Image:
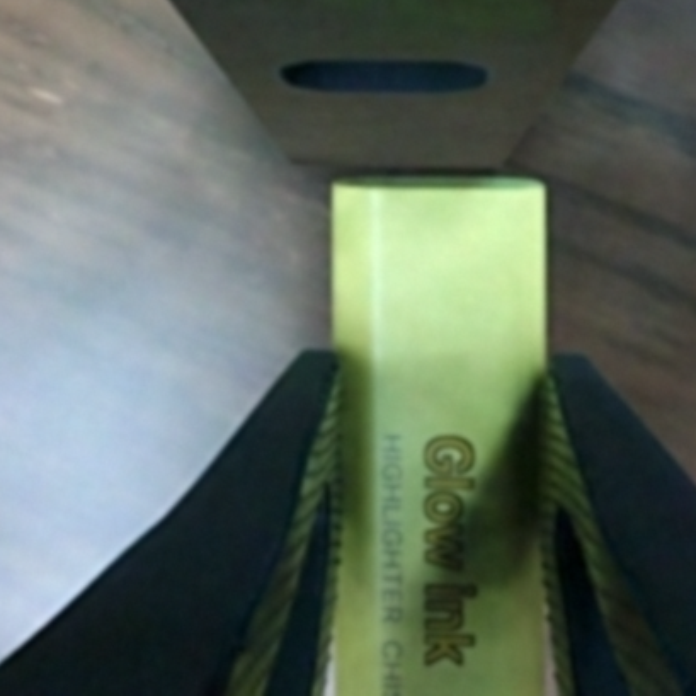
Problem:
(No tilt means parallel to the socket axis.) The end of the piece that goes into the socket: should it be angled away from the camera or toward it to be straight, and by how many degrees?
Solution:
Away from the camera, 13°
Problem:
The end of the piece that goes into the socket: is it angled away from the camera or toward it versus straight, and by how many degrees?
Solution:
Toward the camera, 13°
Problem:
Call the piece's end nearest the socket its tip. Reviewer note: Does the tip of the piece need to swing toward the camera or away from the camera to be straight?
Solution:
The tip needs to swing 13° away from the camera.
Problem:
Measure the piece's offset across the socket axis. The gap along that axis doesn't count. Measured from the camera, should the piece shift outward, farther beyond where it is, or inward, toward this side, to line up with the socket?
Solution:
Outward
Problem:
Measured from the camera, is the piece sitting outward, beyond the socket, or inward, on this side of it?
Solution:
Inward
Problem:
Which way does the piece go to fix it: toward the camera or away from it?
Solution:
Away from the camera, 6.6 mm.
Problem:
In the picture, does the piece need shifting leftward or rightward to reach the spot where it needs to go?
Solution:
It needs shifting leftward.
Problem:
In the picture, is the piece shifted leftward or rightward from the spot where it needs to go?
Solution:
It's shifted rightward.
